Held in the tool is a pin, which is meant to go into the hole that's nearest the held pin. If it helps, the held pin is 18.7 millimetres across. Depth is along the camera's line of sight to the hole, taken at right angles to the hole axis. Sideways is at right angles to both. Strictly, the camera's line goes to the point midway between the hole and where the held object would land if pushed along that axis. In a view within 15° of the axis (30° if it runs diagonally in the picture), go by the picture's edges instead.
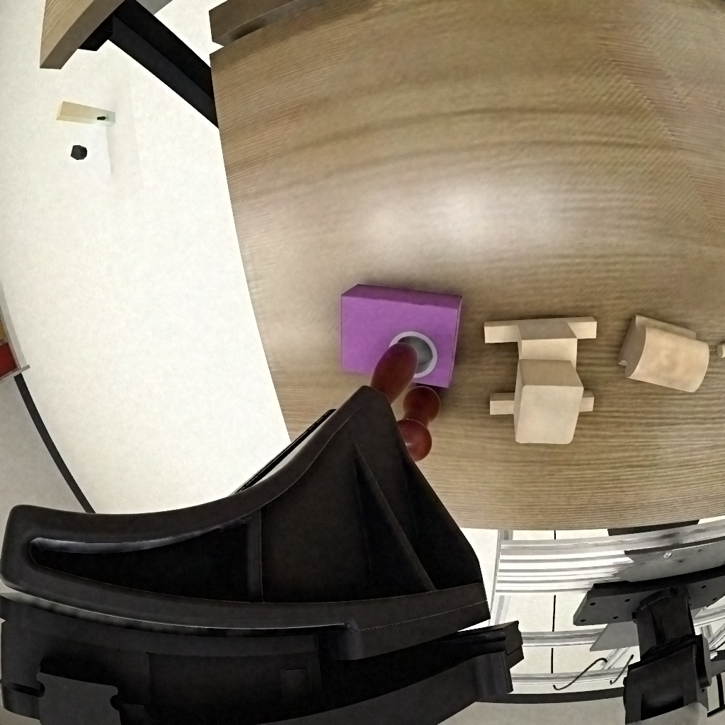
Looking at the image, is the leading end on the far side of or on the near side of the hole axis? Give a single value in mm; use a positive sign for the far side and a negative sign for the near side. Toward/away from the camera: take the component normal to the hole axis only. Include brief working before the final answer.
Leading end at (403, 356), hole at (412, 355)
Gap along the axis ≈ 8.6 mm
Pushed straight in, it lands at (406, 350)
Its miss has a component of 1.7 px to the near side
Scale that way ≈ 1.63 px/mm
Offset = 1.7 / 1.63 = 1.0 mm
Answer: -1.0

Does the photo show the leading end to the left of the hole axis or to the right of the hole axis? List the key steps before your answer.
Leading end at (403, 356), hole at (412, 355)
Gap along the axis ≈ 8.6 mm
Pushed straight in, it lands at (406, 350)
Its miss has a component of 7.3 px left
Scale that way ≈ 1.8 px/mm
Offset = 7.3 / 1.8 = 4.1 mm
Answer: Left

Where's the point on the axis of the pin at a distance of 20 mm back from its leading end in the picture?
(394, 372)

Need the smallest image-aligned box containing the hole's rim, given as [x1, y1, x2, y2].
[392, 336, 432, 373]

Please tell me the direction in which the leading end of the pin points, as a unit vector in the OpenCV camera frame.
[0.32, -0.41, 0.85]
